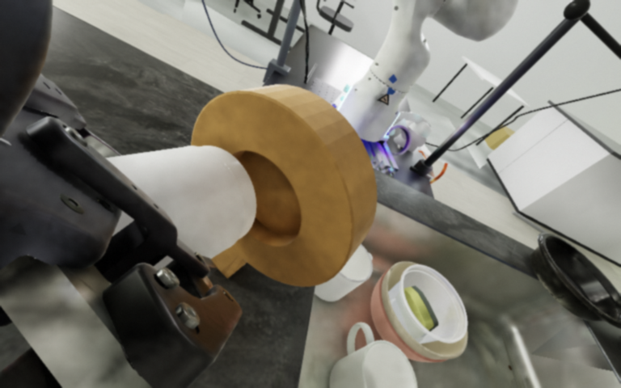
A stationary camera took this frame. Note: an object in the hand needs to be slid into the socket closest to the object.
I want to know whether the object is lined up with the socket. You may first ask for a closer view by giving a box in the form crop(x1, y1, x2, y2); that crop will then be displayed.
crop(120, 80, 380, 340)
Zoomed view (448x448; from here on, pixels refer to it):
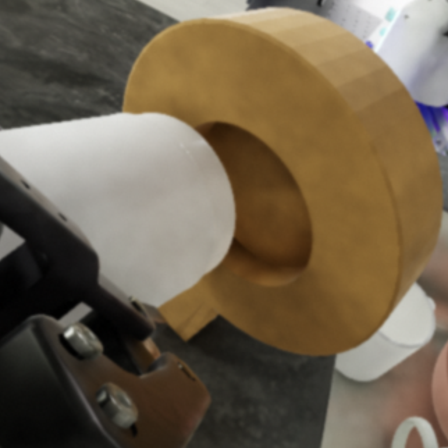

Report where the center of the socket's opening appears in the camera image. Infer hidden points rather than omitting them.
(238, 209)

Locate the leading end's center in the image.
(170, 196)

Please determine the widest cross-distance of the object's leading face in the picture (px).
167 px

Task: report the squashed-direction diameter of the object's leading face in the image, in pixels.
115 px

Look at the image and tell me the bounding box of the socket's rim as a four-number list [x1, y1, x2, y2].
[176, 121, 312, 286]

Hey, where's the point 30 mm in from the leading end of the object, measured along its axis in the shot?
(106, 220)

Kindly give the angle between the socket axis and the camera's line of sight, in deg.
53.0 deg

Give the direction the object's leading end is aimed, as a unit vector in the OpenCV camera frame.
[0.44, -0.27, 0.85]

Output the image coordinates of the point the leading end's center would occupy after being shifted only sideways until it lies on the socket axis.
(221, 219)

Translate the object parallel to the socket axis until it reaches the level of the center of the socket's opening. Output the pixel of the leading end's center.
(188, 187)

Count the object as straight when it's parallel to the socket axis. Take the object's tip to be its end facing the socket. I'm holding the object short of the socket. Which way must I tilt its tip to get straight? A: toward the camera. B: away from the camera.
A

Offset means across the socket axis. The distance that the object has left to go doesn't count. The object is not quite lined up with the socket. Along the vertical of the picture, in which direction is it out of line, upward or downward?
Upward

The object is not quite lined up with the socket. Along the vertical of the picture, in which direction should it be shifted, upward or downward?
Downward

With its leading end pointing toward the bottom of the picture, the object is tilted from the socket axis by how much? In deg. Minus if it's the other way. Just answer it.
4.6

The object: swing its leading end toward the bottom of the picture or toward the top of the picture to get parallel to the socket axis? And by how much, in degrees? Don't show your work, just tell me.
up, 4.6 deg

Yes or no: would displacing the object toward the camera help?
Yes

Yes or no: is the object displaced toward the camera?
No
